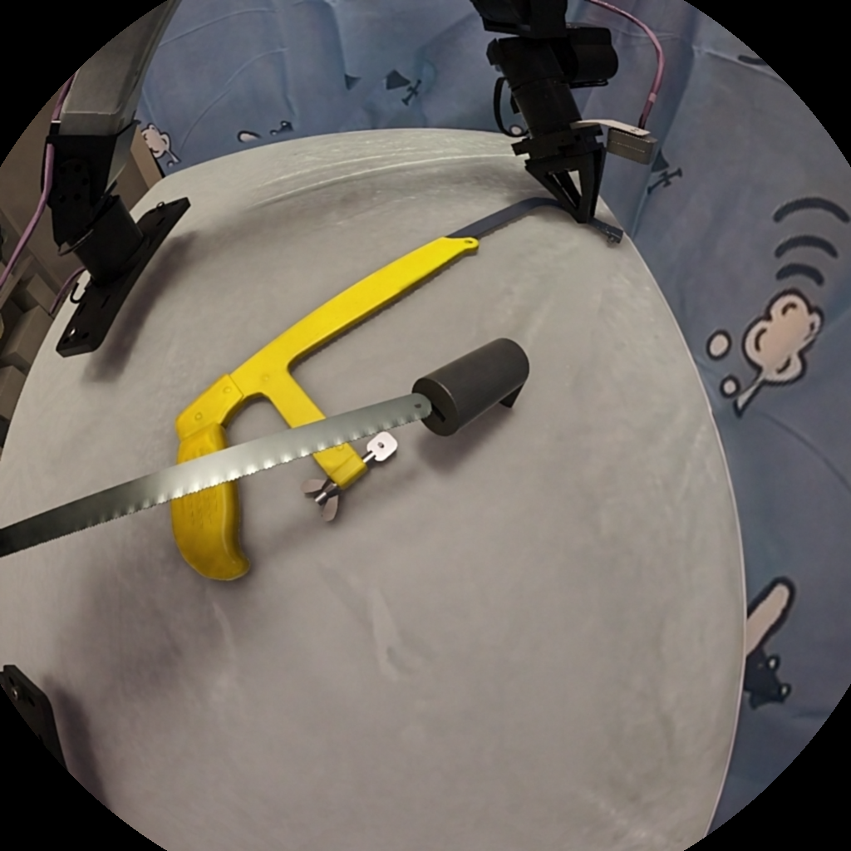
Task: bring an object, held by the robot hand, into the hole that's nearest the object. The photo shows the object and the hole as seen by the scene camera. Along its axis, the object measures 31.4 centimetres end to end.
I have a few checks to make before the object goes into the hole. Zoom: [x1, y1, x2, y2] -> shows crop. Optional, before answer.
[340, 320, 500, 480]
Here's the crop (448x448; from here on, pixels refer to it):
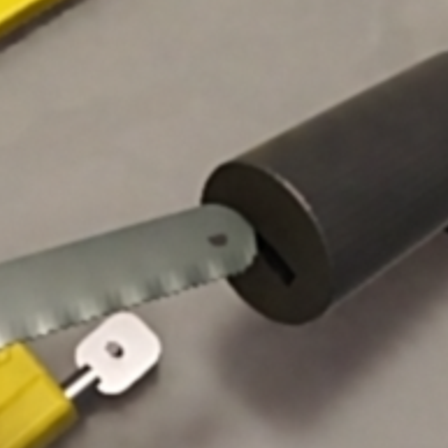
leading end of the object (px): (252, 229)
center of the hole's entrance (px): (261, 246)
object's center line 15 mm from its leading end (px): (160, 257)
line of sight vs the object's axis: 60.5 deg
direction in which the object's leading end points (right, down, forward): [0.84, -0.28, 0.46]
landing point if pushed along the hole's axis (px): (277, 214)
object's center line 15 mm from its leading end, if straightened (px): (174, 276)
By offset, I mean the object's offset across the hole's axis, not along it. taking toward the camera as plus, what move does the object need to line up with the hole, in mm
-7.6 mm
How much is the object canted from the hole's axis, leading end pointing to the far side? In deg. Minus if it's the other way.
-5.3
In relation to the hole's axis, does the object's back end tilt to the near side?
no
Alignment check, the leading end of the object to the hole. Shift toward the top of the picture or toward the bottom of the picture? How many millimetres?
2.8 mm down
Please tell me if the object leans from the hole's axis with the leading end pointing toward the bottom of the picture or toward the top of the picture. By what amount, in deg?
12.7 deg down
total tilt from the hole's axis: 13.7 deg
